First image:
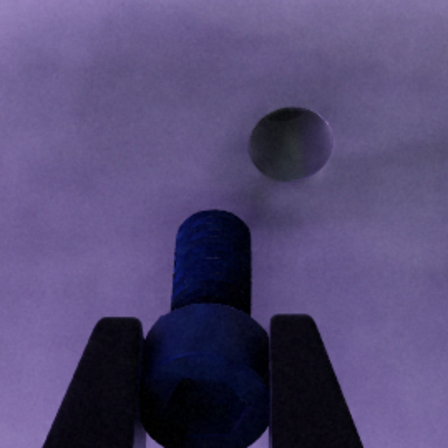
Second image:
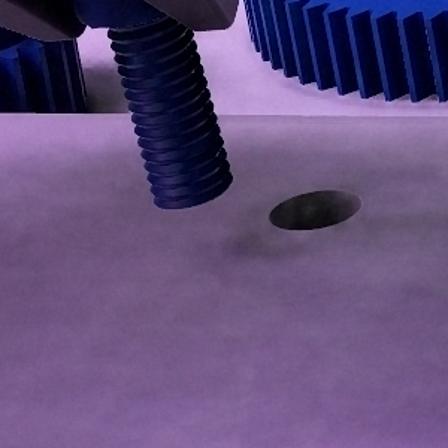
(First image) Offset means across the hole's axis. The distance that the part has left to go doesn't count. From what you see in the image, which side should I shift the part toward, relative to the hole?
The right

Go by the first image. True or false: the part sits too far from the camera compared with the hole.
True

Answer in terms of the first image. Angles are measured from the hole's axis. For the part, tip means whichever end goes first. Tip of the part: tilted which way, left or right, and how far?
4.3° to the right

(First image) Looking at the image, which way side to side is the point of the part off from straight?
Right
